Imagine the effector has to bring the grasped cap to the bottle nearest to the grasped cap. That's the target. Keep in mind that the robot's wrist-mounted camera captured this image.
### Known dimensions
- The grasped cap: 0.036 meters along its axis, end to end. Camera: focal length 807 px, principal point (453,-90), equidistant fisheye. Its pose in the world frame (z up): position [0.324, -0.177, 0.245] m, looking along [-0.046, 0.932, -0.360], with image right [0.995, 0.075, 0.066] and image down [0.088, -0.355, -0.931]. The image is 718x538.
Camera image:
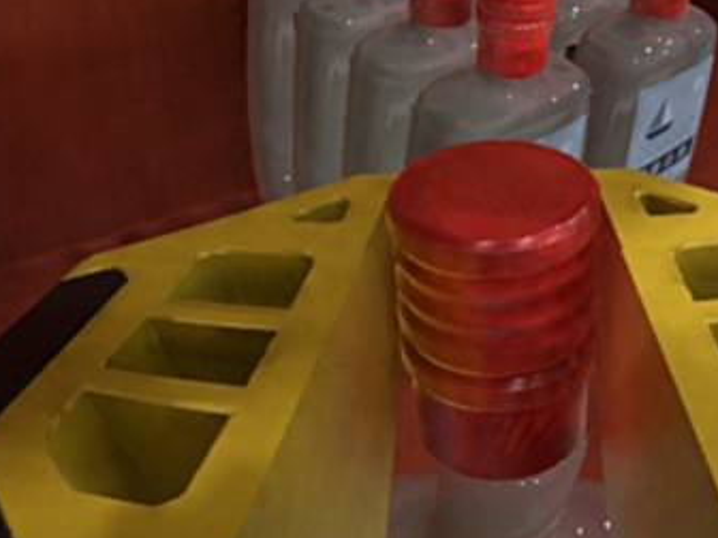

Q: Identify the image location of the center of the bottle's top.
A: (516,436)

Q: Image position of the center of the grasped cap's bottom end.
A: (502,423)

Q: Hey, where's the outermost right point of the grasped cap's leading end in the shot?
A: (585,428)

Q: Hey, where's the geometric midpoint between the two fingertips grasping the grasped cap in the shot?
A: (495,207)

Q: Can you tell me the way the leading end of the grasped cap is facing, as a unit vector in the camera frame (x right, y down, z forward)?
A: [0.05, 0.98, 0.19]

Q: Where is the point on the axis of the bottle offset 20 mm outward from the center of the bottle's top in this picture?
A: (537,347)

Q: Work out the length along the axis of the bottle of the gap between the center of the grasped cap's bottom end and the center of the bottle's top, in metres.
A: 0.0036 m

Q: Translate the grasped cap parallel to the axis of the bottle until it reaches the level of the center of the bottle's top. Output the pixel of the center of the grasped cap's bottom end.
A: (498,437)

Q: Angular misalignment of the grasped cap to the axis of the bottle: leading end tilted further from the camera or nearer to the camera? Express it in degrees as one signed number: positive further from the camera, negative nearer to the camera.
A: -8

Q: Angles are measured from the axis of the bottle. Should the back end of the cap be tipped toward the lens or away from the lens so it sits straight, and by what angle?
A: Toward the lens, 8°

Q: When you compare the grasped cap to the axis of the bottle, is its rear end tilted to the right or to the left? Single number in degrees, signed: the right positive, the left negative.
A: -9

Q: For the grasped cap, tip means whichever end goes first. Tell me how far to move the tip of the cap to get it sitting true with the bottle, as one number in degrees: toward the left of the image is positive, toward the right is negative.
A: 9°

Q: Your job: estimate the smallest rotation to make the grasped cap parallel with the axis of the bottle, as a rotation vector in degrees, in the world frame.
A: [10, 8, 0]

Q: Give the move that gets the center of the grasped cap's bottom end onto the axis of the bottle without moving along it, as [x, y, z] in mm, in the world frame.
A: [2.2, 0.3, 0.0]

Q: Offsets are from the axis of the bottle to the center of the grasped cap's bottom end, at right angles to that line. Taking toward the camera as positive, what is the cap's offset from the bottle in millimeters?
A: 0.7 mm
